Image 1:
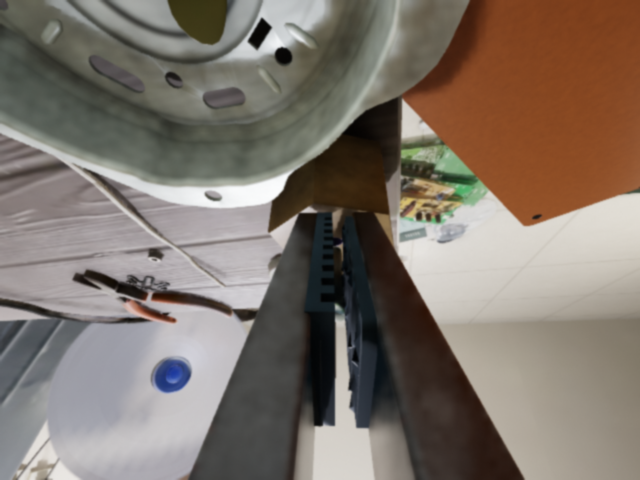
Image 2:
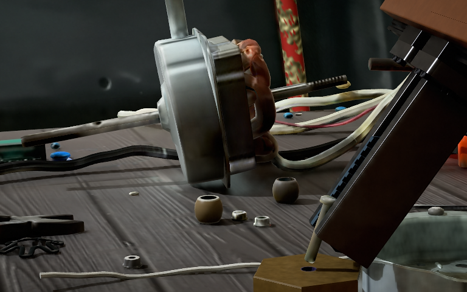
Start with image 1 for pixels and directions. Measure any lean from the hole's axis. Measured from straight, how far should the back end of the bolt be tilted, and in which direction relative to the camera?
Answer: 19°, away from the camera
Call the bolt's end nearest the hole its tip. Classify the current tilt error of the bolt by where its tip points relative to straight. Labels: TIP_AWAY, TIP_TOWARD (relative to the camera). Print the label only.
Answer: TIP_AWAY
